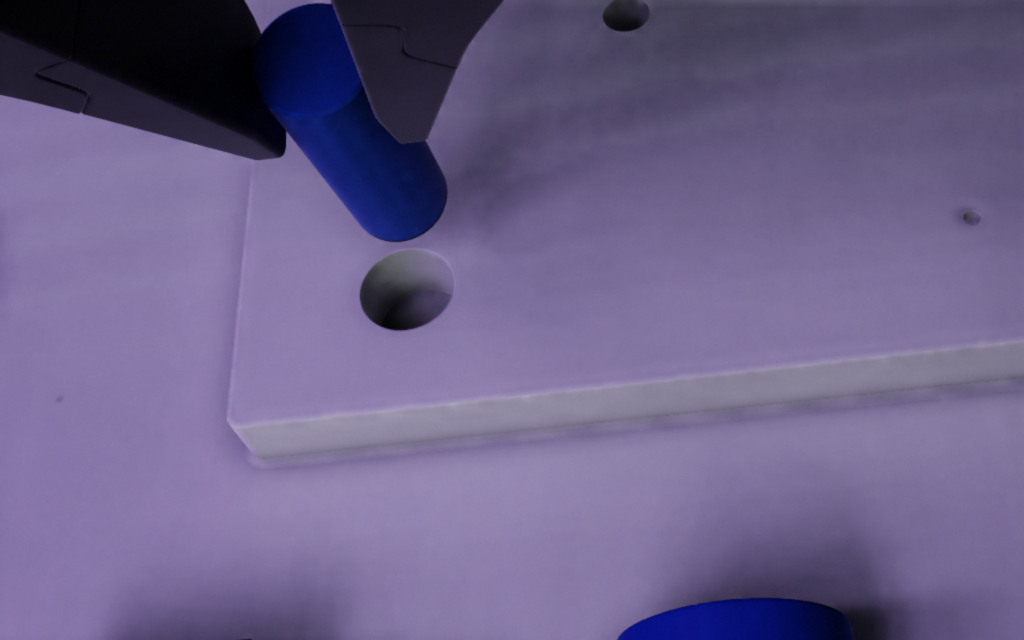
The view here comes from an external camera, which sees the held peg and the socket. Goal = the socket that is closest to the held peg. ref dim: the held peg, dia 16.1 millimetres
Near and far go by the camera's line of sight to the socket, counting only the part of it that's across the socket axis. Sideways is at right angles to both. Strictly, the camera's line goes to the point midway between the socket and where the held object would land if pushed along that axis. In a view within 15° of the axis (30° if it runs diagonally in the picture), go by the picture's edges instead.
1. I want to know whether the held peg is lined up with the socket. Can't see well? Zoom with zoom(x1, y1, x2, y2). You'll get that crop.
zoom(140, 0, 620, 480)
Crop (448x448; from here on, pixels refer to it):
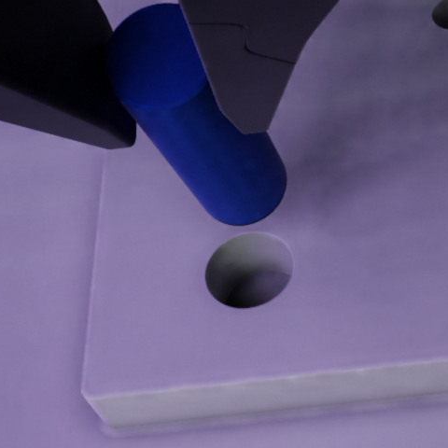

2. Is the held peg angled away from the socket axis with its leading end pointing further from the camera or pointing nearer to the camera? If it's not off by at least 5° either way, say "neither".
further

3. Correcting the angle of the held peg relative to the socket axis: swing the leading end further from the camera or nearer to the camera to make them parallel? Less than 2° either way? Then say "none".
nearer

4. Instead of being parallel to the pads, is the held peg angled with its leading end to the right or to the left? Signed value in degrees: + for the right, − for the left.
+1

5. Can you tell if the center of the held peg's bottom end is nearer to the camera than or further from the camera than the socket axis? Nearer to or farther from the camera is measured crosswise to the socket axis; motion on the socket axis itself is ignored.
further

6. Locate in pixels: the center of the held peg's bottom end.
[242, 183]

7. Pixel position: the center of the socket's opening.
[249, 269]

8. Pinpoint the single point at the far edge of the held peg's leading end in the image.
[225, 145]

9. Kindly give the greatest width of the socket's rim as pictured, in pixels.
90

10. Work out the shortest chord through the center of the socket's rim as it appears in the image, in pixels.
72

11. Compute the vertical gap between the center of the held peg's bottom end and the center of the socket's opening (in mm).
18.6

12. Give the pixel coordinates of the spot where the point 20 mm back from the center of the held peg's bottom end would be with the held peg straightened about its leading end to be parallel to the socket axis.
[213, 109]

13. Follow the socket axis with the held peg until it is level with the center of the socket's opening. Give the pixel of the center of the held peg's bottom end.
[266, 242]
